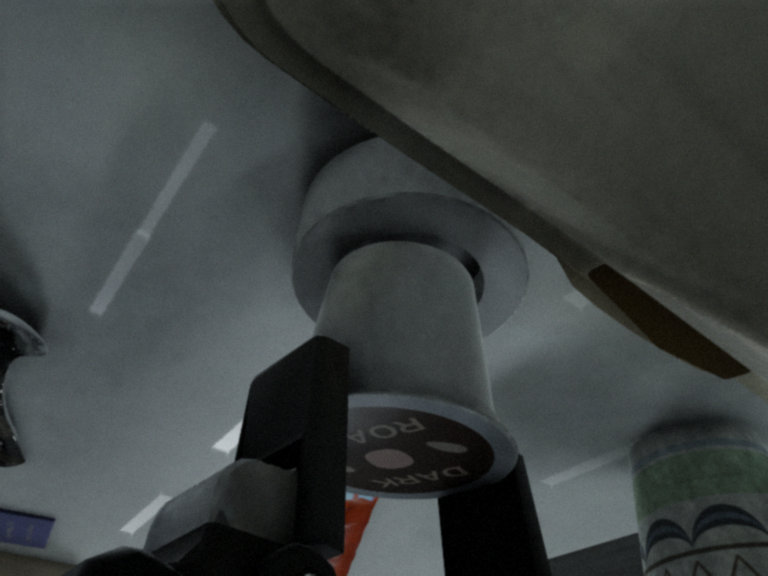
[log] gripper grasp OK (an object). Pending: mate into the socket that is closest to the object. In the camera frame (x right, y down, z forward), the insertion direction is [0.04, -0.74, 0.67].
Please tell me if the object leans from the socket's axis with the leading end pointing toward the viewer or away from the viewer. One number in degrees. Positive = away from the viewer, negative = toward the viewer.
-2
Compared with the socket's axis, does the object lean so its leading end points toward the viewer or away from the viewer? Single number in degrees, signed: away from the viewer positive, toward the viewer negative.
-2
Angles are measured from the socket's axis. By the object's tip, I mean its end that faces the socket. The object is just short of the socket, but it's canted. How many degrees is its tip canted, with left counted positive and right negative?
-2°
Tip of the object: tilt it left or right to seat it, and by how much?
Left by 2°
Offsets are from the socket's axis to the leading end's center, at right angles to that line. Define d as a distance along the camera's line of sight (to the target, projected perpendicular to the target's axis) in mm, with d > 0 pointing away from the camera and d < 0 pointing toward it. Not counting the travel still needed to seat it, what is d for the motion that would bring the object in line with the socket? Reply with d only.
3.3
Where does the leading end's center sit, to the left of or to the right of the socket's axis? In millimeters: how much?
1.8 mm left
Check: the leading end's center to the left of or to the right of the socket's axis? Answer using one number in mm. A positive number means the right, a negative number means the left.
-1.8
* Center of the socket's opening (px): [408, 288]
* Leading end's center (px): [401, 290]
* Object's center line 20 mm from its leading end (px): [397, 356]
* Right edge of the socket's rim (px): [484, 289]
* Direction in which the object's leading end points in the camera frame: [0.07, -0.76, 0.64]
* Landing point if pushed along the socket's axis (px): [401, 279]
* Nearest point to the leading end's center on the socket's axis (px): [408, 299]
